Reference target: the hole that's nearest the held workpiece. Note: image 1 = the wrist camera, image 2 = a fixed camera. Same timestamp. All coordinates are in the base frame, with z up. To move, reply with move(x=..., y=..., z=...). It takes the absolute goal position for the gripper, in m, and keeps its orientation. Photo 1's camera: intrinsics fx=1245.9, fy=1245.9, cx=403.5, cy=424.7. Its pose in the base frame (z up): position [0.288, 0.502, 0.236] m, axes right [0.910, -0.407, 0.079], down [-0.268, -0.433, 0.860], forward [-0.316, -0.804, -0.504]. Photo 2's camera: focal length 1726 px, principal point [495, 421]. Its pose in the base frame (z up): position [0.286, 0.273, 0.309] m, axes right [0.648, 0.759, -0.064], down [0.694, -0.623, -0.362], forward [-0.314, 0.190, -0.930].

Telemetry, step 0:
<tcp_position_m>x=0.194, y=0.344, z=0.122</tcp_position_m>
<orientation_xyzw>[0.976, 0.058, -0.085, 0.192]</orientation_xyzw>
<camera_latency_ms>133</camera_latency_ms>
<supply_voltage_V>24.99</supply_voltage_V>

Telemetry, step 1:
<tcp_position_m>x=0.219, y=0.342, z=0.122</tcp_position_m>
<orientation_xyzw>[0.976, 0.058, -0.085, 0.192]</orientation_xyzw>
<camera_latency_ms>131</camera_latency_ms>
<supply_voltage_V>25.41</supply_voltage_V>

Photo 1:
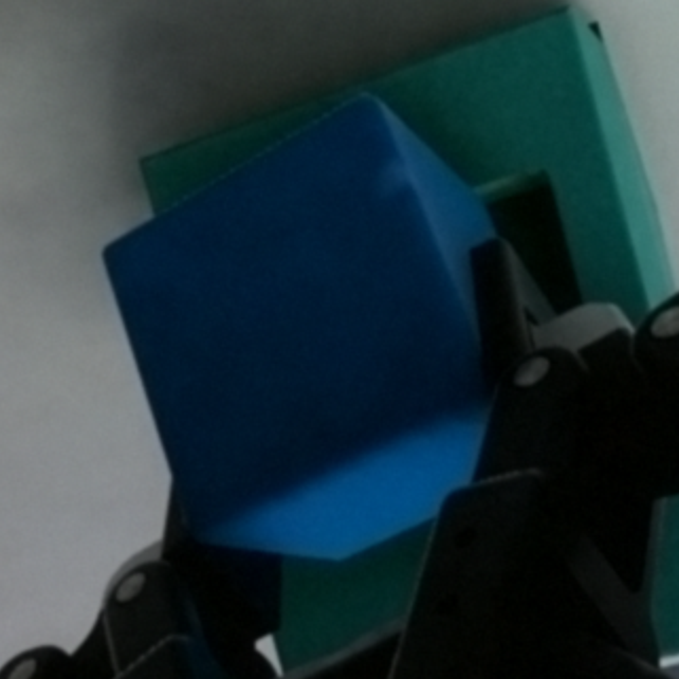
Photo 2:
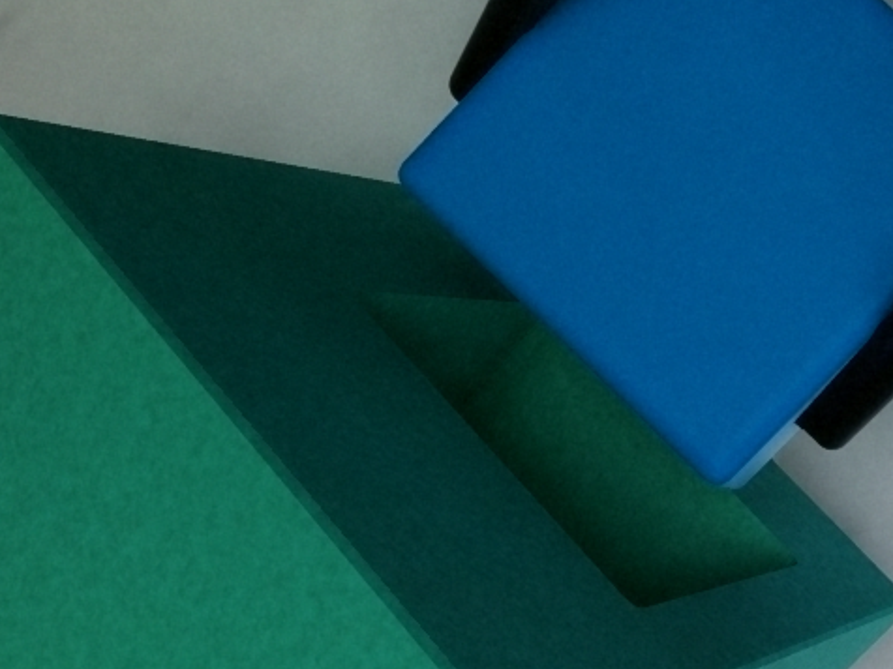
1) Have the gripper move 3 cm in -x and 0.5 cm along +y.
move(x=0.189, y=0.347, z=0.122)
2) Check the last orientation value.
[0.976, 0.058, -0.085, 0.192]
